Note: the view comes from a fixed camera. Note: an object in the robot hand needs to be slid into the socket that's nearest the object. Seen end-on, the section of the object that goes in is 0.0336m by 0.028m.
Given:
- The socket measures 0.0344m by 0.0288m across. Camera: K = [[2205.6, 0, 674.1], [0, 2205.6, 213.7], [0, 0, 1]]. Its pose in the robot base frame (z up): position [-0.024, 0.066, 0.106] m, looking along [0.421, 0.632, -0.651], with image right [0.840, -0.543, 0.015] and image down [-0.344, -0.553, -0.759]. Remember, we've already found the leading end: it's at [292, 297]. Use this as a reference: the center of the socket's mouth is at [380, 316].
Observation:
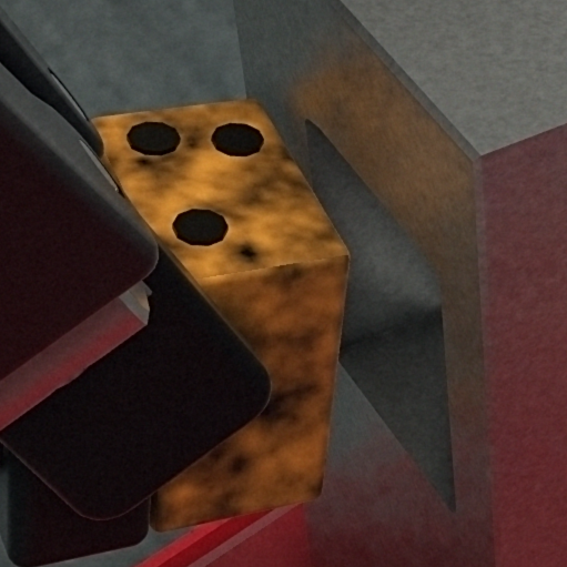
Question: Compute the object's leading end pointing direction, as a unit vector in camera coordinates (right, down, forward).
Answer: [0.87, -0.14, 0.47]

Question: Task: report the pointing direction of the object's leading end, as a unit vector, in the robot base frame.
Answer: [0.98, -0.10, -0.18]

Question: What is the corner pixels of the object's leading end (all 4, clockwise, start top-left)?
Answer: [259, 92], [355, 253], [325, 502], [238, 335]

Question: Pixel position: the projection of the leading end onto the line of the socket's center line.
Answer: [330, 336]

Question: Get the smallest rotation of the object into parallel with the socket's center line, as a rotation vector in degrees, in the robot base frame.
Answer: [0, -11, 6]

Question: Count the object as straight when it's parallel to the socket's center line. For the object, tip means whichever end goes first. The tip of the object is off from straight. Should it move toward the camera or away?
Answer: toward

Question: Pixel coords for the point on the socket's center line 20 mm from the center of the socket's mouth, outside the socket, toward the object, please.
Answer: [198, 389]

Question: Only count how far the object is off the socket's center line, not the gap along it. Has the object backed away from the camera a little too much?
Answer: Yes

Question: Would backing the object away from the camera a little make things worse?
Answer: Yes

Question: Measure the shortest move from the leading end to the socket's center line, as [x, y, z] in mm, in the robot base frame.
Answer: [0.0, -9.3, 2.0]

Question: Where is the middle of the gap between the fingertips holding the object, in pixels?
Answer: [126, 346]

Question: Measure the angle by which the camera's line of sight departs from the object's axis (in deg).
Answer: 72 degrees

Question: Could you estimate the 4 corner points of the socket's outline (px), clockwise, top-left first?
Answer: [303, 109], [439, 271], [456, 519], [332, 353]

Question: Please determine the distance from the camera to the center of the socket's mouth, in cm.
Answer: 22.7 cm

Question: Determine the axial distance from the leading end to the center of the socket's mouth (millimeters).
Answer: 6 mm

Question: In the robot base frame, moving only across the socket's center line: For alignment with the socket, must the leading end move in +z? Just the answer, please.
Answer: Yes

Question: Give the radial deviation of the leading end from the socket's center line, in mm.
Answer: 9 mm
